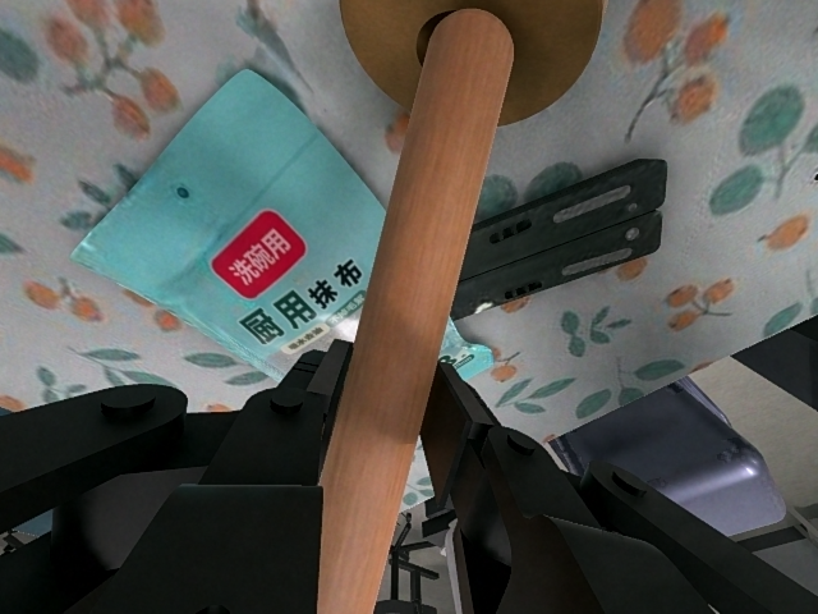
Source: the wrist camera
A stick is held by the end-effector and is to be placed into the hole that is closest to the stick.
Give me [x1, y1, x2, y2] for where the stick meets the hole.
[290, 0, 680, 390]
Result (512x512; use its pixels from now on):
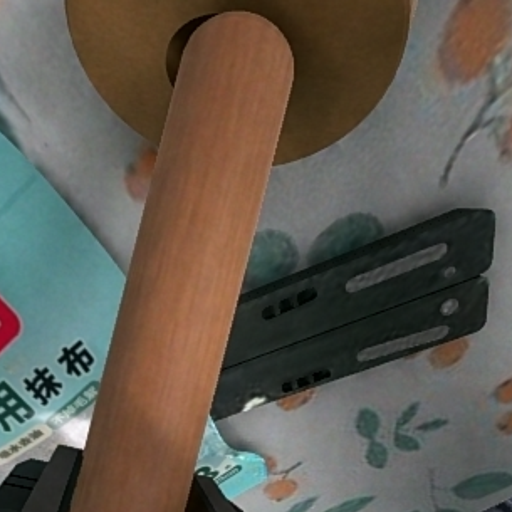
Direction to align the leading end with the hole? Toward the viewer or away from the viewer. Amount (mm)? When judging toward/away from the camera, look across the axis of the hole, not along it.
6.4 mm away
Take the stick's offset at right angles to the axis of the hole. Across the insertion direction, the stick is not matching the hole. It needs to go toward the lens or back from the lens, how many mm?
Back from the lens, 6.4 mm.
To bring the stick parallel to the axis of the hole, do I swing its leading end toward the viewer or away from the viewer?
Toward
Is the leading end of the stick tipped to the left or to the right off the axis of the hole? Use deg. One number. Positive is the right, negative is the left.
1.0
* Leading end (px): [238, 64]
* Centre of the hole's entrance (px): [222, 74]
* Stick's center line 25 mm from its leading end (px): [211, 171]
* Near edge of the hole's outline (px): [234, 15]
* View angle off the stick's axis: 47.4 deg
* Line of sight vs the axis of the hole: 51.7 deg
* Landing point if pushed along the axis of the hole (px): [240, 54]
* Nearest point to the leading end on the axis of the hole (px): [219, 83]
